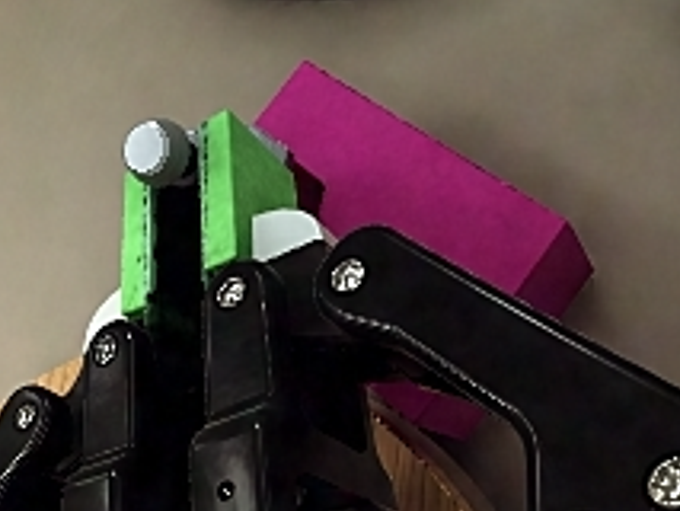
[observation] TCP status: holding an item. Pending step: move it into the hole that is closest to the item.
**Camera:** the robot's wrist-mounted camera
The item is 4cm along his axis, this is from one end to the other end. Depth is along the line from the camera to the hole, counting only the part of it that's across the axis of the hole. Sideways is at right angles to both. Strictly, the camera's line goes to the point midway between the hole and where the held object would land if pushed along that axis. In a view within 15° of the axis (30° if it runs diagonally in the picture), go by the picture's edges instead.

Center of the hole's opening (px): (281, 205)
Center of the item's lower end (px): (254, 178)
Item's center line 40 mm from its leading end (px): (144, 148)
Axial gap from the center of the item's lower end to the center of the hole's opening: 16.4 mm
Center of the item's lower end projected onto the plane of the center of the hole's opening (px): (290, 205)
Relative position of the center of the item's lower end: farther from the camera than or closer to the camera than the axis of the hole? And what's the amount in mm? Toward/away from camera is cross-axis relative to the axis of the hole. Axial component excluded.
Closer, 1.9 mm
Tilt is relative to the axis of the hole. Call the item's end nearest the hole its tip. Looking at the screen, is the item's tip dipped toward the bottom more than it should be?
No
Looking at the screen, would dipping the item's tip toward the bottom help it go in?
Yes
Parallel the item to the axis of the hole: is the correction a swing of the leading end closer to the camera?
Yes
